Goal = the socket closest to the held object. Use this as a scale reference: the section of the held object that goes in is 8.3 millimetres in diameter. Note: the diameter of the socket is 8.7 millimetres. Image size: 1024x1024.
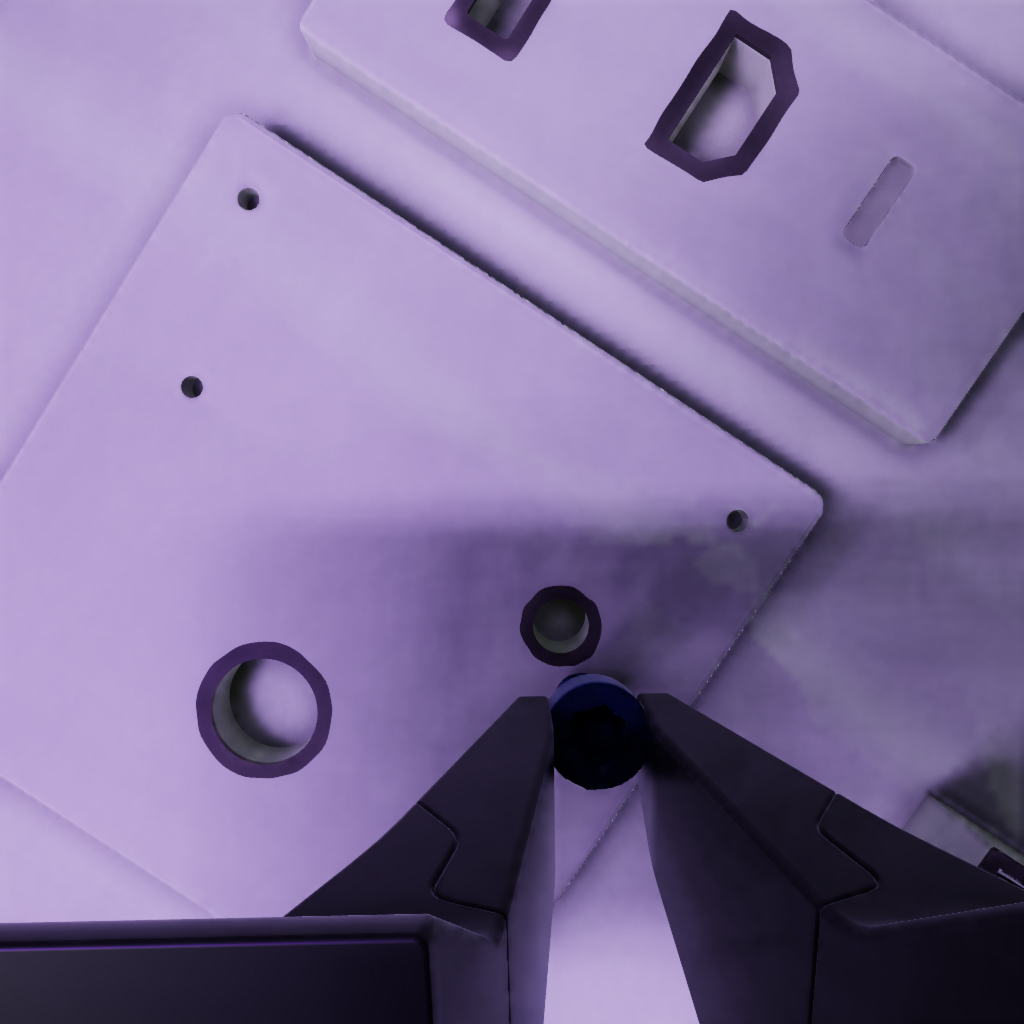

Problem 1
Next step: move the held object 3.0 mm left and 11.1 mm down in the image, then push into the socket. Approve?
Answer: No. That move goes the wrong way. Tilt the held object's rear end 7° down in the image, pivoting on its leading end. Shift the held object 3.0 mm left and 11.1 mm up in the image. Then slide it straight in.
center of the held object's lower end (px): (580, 699)
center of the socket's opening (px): (560, 626)
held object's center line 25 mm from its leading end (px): (595, 731)
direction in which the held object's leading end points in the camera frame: [0.01, 0.07, 1.00]
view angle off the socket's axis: 11°
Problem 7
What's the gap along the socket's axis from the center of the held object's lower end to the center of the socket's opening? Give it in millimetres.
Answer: Can't tell exactly from nearly end-on: probably 0 to 5 mm. A side view would settle it.
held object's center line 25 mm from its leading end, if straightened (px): (592, 756)
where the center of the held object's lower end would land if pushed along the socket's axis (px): (579, 696)
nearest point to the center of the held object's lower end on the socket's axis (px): (561, 628)
